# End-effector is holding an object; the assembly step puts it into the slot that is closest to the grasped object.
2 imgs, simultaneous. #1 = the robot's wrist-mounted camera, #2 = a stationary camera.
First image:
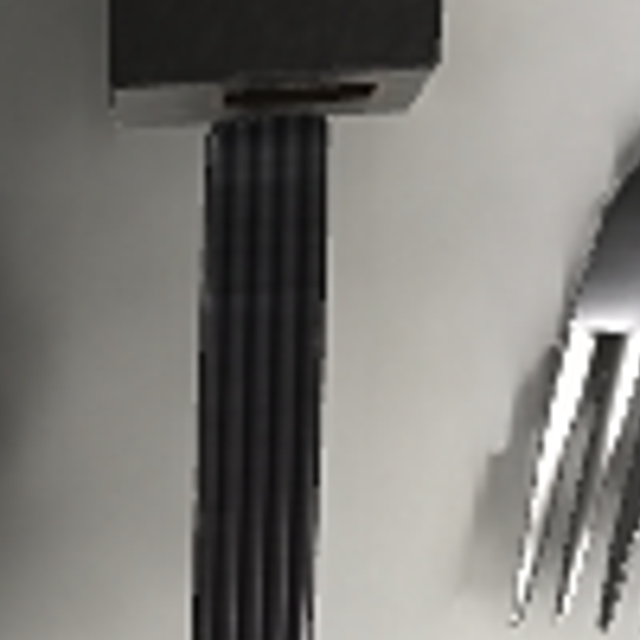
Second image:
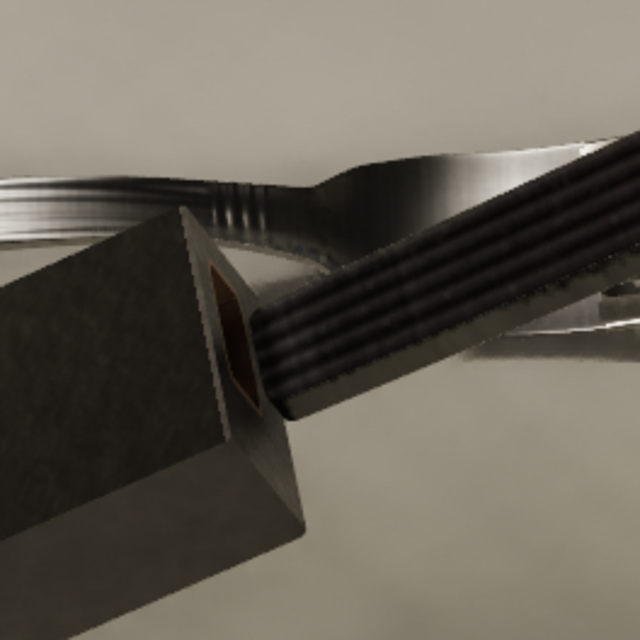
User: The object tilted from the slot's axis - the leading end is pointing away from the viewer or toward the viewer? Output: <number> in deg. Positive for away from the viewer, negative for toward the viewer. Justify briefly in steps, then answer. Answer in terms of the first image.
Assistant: If it were straight, the object would be seen about 78° from end-on
It's seen about 78° from end-on
Its tail end leans 78 - 78 = 0°
=> 0

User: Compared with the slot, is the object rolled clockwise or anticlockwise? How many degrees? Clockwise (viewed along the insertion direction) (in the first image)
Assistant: Anticlockwise, 3°

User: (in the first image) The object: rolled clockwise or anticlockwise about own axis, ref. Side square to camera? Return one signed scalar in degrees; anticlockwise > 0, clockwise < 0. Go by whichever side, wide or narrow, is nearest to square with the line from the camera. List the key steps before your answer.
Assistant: Across its leading end, its midline runs from [207, 124] to [328, 115]
Square to the camera, that would run from [207, 124] to [329, 115]
So it's rolled about 0°
=> 0

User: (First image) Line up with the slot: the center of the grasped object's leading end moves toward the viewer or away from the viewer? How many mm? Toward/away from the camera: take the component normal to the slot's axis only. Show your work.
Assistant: The first image: leading end at [267, 120], slot at [298, 95]
The second image: leading end at [265, 369], slot at [235, 336]
Let g be the gap along the axis, d the offset away from the first image's camera, and s the offset to the right in the first image
s ≈ -2.8 mm
In the first image it looks 1.9 mm out along the axis: 0.98 g + 0.22 d = 1.9
In the second image it looks 4.0 mm across the axis (down is positive): 0.63 d - 0.78 s = 4.0
Solving: g = 1.3 mm, d = 2.9 mm
=> Toward, 2.9 mm
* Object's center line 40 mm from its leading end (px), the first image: [253, 541]
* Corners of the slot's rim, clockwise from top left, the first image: [223, 91], [380, 81], [370, 99], [220, 109]
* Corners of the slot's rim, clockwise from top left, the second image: [208, 260], [239, 300], [262, 413], [231, 374]
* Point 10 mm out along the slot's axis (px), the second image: [329, 294]
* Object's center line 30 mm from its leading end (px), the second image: [550, 242]
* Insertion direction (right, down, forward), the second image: [-0.88, 0.40, 0.25]
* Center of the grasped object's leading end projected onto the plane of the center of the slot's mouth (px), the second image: [253, 375]
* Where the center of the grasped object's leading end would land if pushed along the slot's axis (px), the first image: [268, 105]
